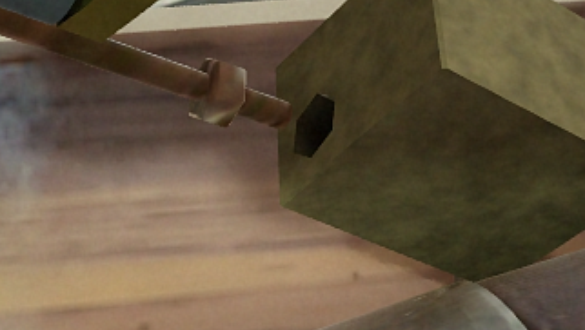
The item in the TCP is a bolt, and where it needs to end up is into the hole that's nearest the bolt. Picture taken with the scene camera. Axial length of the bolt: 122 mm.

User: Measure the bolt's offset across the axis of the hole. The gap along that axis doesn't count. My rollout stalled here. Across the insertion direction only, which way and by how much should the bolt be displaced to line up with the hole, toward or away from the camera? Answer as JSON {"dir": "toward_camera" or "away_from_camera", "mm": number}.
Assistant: {"dir": "toward_camera", "mm": 6.1}

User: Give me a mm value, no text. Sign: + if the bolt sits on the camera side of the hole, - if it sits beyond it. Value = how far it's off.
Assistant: -6.1

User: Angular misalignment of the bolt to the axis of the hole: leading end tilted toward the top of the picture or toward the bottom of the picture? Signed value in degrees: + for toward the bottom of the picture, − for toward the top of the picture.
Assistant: -4

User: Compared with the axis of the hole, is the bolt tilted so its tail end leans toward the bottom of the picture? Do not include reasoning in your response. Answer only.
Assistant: yes

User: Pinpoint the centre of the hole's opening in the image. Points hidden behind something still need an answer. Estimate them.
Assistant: (314, 125)

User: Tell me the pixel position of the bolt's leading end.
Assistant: (284, 116)

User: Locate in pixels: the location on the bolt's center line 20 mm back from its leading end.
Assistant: (172, 77)

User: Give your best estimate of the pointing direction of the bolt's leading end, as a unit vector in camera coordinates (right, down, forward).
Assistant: [0.79, 0.23, 0.57]

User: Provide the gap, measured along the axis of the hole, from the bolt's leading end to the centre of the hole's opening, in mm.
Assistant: 2.1 mm

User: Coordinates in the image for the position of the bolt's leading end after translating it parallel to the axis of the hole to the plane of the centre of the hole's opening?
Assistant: (295, 121)
